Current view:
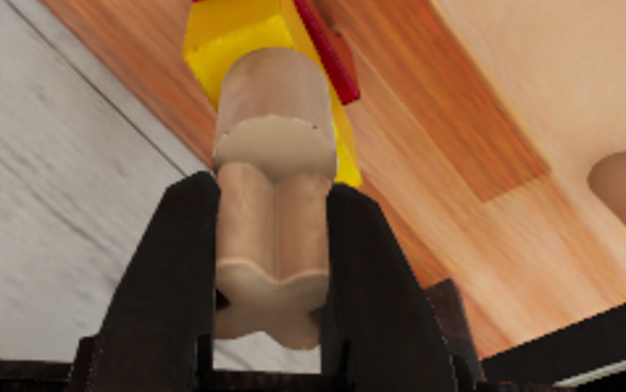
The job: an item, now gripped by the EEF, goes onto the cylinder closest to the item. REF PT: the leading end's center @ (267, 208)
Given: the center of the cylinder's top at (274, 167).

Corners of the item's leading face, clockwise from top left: (220, 158), (336, 175), (310, 252), (204, 237)
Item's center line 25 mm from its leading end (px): (268, 309)
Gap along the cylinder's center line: 1.5 mm
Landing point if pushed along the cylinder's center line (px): (267, 203)

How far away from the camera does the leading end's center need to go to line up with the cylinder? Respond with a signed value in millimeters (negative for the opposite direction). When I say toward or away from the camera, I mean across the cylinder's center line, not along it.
-10.6

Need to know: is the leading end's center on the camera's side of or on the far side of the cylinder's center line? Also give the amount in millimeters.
Far side, 10.6 mm

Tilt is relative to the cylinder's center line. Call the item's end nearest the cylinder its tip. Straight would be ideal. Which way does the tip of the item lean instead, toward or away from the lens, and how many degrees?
Toward the lens, 5°

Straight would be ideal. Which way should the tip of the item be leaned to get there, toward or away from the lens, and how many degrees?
Away from the lens, 5°

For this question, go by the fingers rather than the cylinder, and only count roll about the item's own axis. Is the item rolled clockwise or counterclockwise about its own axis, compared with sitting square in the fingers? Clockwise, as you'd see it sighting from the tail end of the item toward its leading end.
Clockwise

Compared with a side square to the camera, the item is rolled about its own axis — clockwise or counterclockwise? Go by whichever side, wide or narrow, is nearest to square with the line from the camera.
Clockwise

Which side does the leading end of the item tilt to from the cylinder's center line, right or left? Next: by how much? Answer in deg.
Left, 1 deg

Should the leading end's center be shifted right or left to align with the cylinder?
Right

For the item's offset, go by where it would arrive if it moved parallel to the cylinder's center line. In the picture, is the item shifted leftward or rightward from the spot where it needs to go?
It's shifted leftward.
